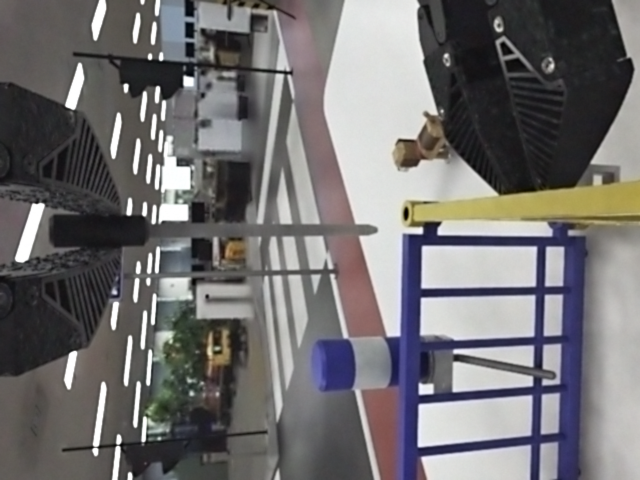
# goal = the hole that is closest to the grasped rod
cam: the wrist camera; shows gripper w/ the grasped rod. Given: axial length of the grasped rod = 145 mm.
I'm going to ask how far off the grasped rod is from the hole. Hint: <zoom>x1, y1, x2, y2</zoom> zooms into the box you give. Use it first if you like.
<zoom>280, 130, 430, 280</zoom>
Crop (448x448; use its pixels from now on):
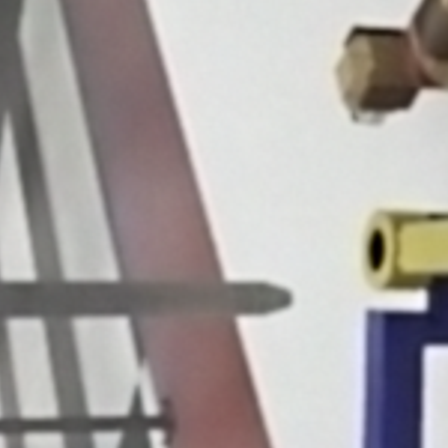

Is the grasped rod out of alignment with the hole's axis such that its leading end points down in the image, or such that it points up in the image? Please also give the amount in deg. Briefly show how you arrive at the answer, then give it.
Leading end at x=288, y=298
30 mm back along its center line: x=129, y=298
If it were straight, that would be at x=116, y=295
The difference has a component of 2.0 px down in the image
At about 6.17 px/mm, that's 2.0 / 6.17 = 0.3 mm
Its rear end leans asin(0.3 / 30) = 1° that way, so its leading end points up in the image
So: 1° up

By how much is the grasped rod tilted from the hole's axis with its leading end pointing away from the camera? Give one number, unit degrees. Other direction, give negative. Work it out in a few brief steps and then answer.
If it were straight, the grasped rod would be seen about 69° from end-on
It's seen about 57° from end-on
Its rear end leans 69 - 57 = 12° toward the camera, so its leading end points away from the camera
So: 12

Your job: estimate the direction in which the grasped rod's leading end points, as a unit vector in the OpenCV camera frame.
[0.90, -0.01, 0.44]

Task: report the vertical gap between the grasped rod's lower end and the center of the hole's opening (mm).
15.9

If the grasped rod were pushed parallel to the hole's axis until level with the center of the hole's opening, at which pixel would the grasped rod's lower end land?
x=375, y=299

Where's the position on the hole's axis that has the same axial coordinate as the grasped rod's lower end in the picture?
x=289, y=248
